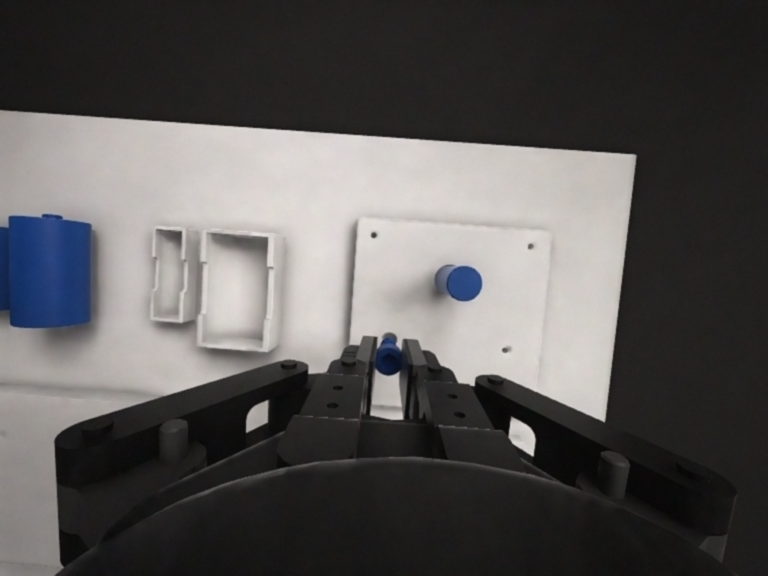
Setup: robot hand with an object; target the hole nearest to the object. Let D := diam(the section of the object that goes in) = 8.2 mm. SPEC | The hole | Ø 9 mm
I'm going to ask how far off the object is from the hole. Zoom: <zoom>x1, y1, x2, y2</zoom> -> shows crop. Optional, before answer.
<zoom>330, 290, 430, 390</zoom>
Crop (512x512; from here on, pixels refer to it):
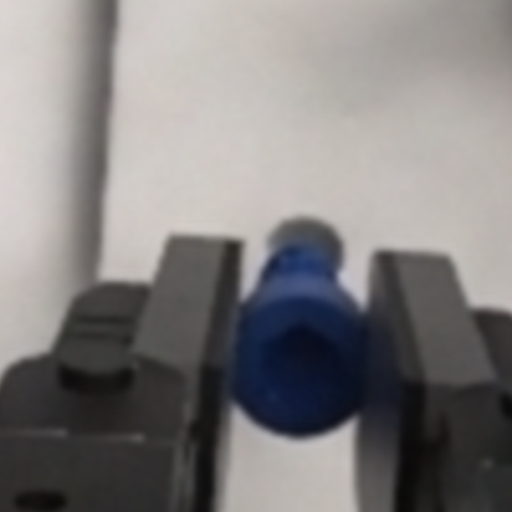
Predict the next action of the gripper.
Shift the object 1.5 mm down in the image. Then push it straight in.
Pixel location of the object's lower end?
(298, 284)
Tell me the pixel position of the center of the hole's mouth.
(303, 257)
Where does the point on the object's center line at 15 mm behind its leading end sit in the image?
(299, 325)
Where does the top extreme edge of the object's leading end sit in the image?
(298, 244)
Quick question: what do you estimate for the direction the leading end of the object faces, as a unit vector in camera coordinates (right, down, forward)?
[0.01, -0.09, 1.00]
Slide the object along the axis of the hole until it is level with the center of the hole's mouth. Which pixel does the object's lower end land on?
(299, 243)
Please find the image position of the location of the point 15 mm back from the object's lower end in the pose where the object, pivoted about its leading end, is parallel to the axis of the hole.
(297, 320)
